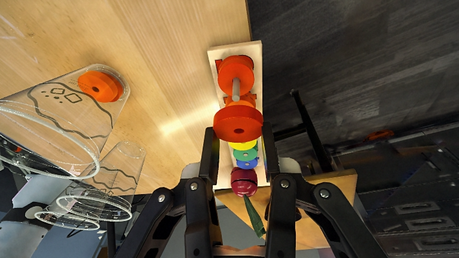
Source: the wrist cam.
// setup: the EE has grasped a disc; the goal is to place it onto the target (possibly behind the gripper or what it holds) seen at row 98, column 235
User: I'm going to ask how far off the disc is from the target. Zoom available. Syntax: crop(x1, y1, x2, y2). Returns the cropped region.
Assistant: crop(190, 70, 290, 170)
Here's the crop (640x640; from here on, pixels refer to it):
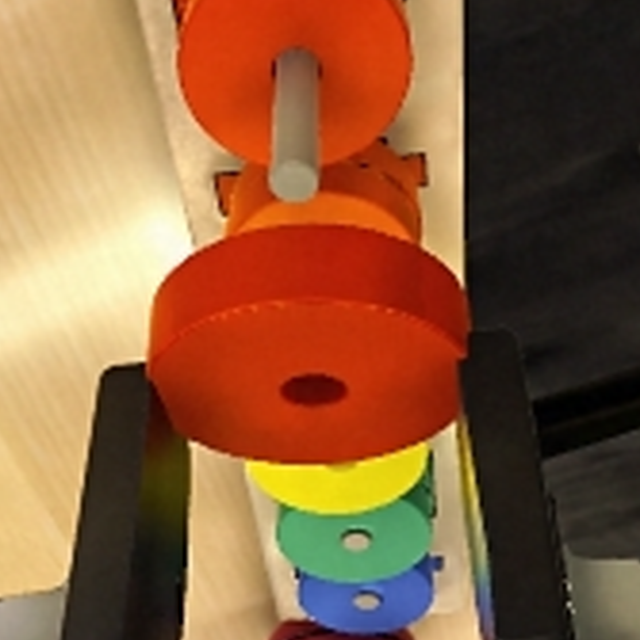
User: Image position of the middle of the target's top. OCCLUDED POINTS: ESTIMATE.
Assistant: (294, 184)
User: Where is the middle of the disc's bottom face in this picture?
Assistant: (308, 320)
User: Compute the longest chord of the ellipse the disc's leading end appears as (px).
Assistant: 317 px
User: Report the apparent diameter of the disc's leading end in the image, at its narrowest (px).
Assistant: 177 px
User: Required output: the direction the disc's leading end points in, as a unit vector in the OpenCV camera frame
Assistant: [0.02, -0.86, 0.51]
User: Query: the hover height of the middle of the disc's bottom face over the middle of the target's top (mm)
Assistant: 27.8 mm
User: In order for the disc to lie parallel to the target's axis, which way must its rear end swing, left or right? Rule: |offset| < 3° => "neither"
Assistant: neither
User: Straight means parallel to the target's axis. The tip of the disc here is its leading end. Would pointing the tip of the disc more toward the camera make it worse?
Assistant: Yes
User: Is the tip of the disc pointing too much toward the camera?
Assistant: Yes
